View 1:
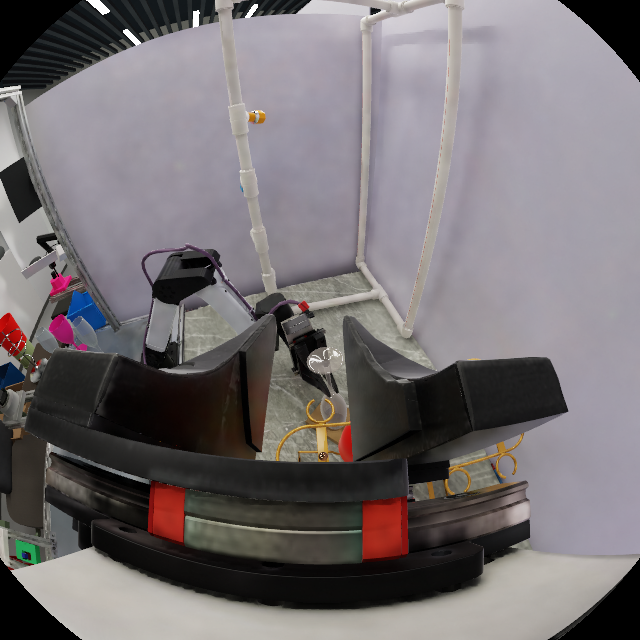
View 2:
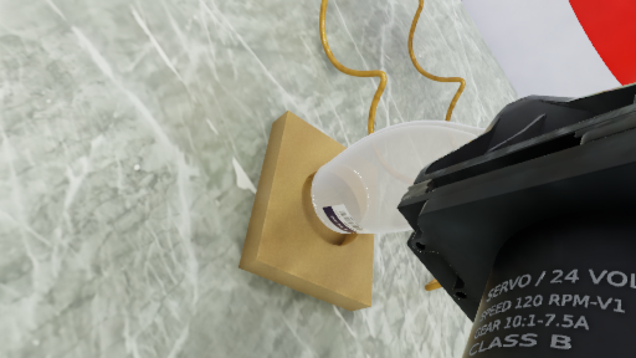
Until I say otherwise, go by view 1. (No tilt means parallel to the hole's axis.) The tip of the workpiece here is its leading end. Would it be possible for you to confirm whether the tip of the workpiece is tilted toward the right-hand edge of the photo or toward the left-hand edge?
It is tilted toward the right-hand edge.
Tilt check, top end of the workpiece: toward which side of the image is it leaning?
Left
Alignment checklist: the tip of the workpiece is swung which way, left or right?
right
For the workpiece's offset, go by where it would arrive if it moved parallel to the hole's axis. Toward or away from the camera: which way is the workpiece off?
Toward the camera
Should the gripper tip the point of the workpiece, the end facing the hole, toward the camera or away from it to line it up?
Away from it
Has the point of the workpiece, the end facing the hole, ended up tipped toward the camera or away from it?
Toward the camera
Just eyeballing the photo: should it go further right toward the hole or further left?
It should go further left.
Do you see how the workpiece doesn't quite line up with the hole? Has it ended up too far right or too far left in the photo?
It's ended up too far right.
